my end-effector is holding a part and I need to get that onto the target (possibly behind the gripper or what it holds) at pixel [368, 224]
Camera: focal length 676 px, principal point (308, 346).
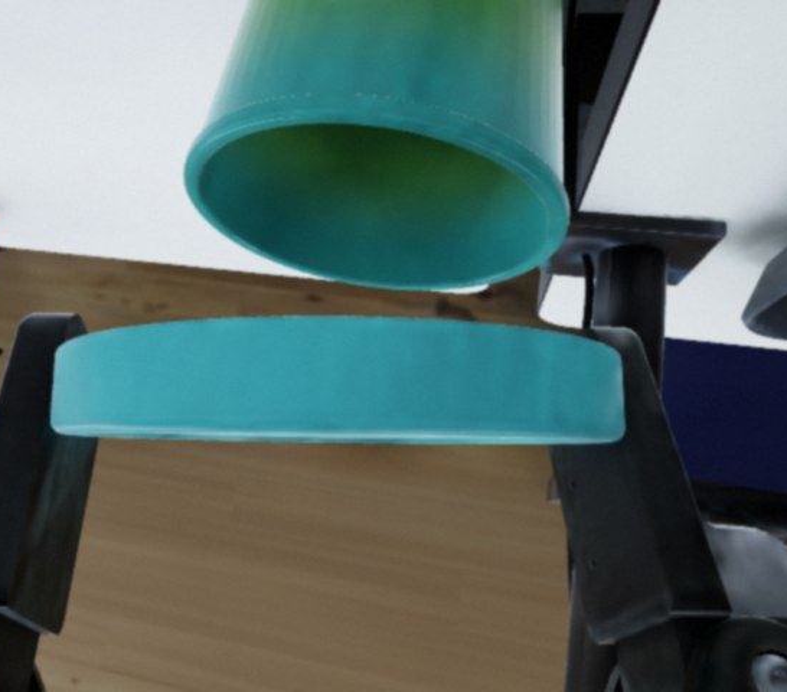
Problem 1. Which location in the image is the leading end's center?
(333, 366)
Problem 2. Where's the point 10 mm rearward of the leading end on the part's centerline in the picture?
(332, 439)
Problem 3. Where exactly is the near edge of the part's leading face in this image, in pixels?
(345, 314)
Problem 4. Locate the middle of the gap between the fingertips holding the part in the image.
(330, 309)
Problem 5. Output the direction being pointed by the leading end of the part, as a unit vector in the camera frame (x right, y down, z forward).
[0.02, -0.99, 0.15]
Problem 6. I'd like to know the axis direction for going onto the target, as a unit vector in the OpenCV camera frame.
[0.18, -0.96, 0.24]
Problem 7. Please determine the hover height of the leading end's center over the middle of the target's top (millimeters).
30.8
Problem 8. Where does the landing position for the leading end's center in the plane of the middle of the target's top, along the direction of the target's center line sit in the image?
(368, 167)
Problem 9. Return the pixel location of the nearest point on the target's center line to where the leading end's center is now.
(339, 393)
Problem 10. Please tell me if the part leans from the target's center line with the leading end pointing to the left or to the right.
Left
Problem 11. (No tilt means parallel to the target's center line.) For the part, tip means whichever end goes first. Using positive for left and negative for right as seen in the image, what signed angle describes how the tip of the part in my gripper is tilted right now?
9°
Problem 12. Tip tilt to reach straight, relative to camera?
5° away from the camera.
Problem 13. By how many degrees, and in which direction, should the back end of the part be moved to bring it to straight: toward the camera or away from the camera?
5°, toward the camera
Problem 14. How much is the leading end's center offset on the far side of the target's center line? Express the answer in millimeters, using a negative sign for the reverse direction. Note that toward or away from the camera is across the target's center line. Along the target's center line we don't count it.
-20.0
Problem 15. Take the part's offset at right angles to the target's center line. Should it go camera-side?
No.
